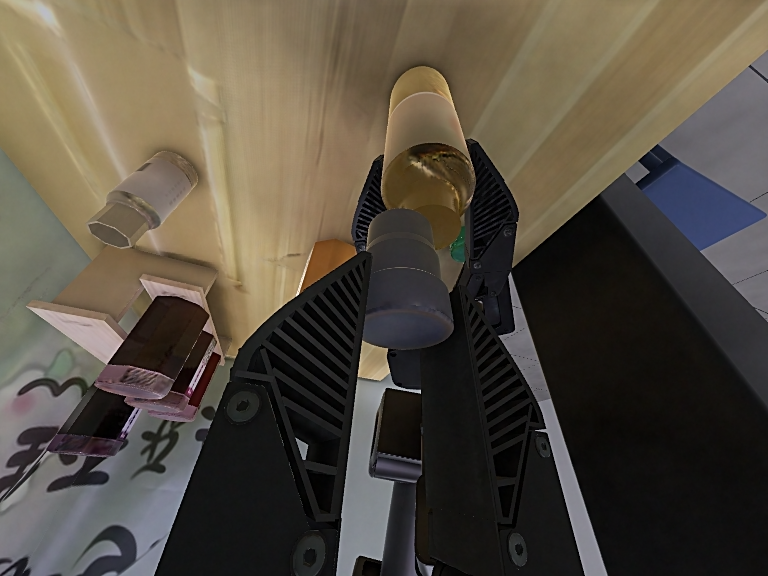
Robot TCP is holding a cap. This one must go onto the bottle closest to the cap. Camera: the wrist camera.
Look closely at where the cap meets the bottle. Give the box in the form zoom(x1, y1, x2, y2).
zoom(280, 160, 460, 340)
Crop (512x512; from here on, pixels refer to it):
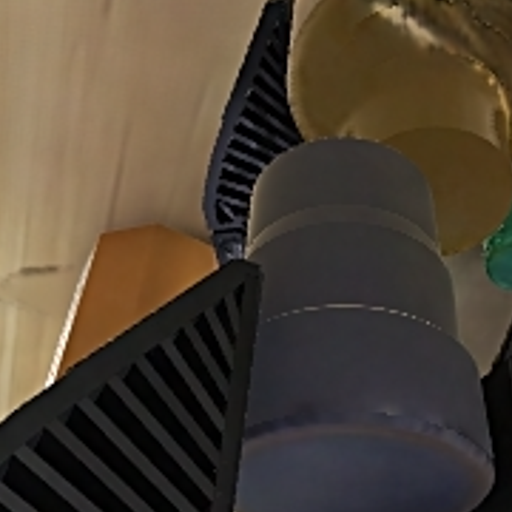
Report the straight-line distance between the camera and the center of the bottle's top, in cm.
11.3 cm
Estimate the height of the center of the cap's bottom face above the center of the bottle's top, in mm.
2.7 mm
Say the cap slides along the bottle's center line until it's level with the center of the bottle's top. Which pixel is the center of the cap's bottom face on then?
[341, 196]
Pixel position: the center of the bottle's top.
[428, 198]
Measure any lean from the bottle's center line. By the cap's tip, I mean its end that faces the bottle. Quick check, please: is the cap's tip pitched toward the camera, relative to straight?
Yes
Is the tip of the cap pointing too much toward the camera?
Yes
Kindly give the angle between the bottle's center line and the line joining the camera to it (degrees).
40°
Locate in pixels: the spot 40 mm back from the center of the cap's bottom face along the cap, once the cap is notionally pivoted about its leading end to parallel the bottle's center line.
[335, 444]
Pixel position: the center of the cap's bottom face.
[341, 209]
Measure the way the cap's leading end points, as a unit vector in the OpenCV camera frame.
[0.04, -0.83, 0.55]
